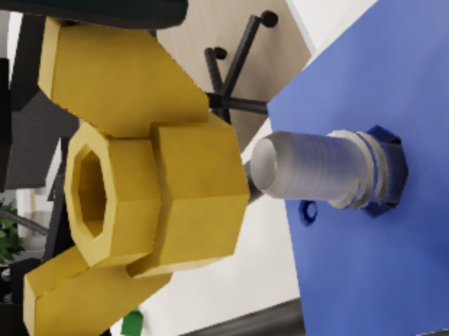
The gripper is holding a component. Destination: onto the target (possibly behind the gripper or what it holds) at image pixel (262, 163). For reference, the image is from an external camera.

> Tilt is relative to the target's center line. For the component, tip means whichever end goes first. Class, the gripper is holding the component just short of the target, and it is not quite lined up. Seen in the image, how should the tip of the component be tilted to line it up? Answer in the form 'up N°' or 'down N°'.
down 5°
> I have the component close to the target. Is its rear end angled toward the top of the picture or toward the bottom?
Bottom
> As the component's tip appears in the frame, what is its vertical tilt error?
Tip tilted up
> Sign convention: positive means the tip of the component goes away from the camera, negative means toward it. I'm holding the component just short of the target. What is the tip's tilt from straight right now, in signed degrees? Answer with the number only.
8
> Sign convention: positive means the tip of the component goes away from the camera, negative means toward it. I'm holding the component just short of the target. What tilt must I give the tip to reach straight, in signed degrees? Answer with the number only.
-8
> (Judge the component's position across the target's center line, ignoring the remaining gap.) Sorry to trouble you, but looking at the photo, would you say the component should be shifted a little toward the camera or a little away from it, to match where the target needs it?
toward
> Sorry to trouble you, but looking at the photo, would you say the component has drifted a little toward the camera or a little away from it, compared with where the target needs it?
away
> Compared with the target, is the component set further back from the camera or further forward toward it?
Further back
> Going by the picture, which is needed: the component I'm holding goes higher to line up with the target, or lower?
higher
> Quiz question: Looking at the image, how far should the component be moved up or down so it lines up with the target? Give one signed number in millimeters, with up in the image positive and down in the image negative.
+5.9 mm
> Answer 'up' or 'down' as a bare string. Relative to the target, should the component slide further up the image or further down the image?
up
